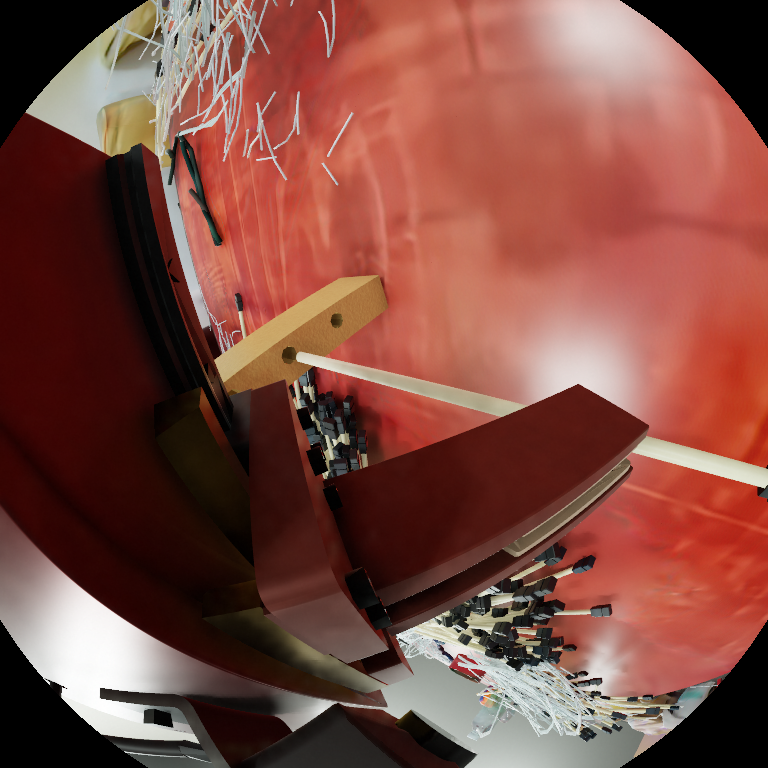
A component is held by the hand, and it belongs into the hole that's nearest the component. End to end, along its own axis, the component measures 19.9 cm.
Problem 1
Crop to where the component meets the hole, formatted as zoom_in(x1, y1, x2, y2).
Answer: zoom_in(240, 300, 340, 400)
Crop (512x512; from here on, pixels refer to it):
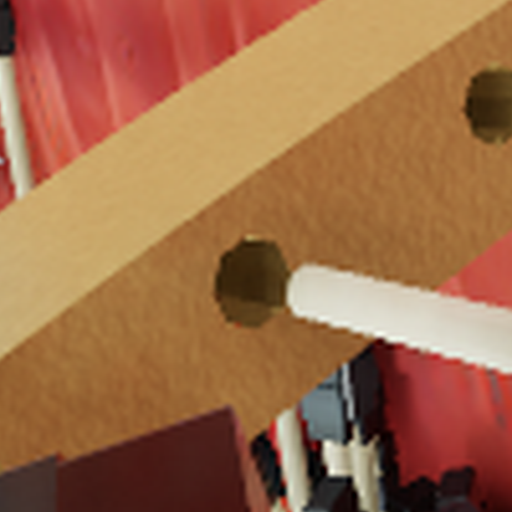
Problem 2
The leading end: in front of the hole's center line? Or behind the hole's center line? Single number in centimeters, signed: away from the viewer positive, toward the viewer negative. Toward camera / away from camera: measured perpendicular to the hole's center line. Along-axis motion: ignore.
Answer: -0.15
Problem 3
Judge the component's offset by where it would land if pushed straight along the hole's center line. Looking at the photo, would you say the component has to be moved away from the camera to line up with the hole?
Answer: Yes
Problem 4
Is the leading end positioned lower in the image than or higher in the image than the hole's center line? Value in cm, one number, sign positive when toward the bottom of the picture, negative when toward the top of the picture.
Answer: -0.04
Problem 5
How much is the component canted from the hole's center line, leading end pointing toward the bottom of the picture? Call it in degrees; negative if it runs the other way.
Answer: -1.2
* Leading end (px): x=309, y=290
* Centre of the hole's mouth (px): x=252, y=283
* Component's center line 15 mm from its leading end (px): x=407, y=315
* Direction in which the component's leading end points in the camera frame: [-0.75, -0.20, 0.63]
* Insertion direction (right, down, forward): [-0.76, -0.18, 0.63]
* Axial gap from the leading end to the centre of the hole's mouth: 1.20 cm
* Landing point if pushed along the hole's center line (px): x=241, y=276
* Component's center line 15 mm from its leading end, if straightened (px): x=408, y=311
